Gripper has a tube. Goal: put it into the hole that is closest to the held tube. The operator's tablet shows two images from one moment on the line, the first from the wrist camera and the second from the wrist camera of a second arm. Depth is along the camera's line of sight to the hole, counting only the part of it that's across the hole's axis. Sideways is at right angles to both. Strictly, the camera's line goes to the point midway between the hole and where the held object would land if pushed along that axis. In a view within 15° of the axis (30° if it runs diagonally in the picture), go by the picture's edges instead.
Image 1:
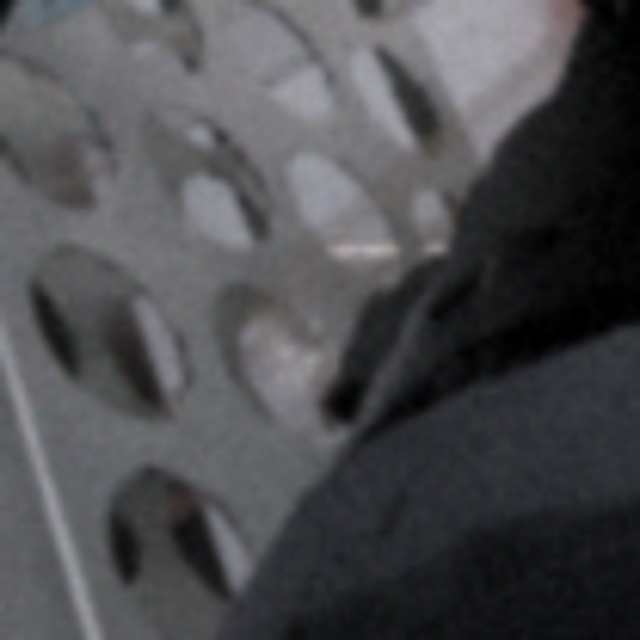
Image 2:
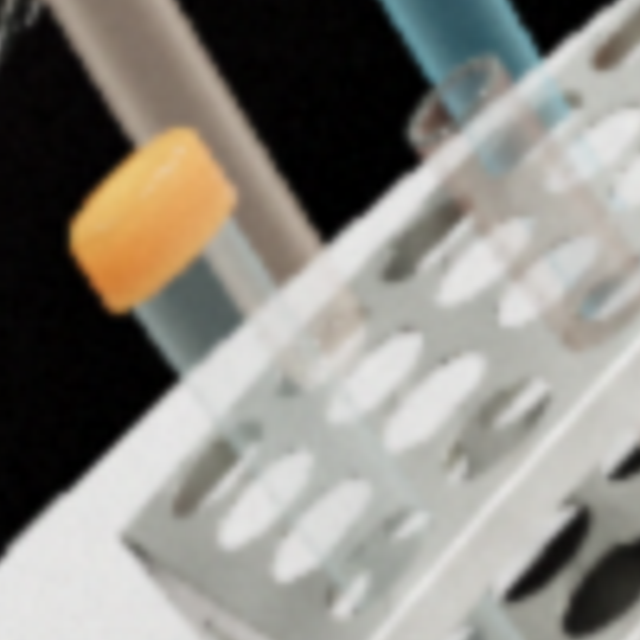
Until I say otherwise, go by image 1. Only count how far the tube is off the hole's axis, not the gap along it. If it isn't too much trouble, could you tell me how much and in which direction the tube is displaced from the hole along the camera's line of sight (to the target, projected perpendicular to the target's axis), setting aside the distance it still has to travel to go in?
5.5 mm toward the camera

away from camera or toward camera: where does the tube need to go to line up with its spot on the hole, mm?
away from camera, 5.5 mm
